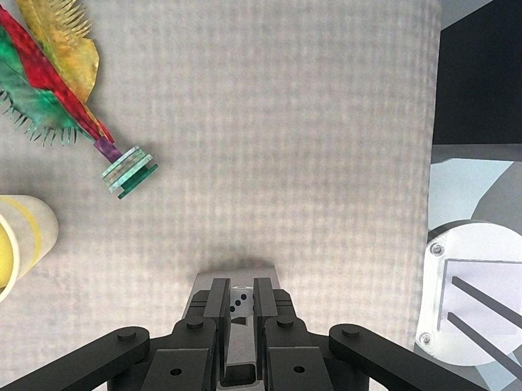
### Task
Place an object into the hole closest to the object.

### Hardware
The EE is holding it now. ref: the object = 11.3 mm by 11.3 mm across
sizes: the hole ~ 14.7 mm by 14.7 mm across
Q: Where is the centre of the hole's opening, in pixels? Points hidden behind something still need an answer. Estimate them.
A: (238, 374)
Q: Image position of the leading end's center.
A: (241, 315)
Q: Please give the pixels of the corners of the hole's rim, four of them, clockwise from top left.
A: (221, 366), (255, 363), (256, 383), (219, 387)
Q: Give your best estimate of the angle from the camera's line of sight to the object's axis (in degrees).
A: 82°
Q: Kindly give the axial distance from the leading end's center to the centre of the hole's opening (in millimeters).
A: 25.7 mm
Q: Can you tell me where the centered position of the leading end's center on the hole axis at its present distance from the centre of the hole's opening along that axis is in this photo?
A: (232, 316)
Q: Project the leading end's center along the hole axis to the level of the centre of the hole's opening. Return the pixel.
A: (247, 373)
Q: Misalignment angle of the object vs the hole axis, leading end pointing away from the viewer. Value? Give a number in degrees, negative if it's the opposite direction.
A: -16
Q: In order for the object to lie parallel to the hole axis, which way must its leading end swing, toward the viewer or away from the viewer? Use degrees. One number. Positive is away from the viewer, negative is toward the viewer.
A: 16
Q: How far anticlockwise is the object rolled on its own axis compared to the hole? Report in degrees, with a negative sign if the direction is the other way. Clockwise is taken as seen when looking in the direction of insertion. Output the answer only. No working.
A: -13
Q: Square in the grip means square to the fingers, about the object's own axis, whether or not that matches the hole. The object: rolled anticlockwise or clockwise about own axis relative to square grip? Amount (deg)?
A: Clockwise, 14°
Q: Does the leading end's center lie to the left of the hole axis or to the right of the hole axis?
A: Right
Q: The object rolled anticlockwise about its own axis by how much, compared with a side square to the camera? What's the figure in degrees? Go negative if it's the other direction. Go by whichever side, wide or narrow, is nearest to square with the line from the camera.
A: -14
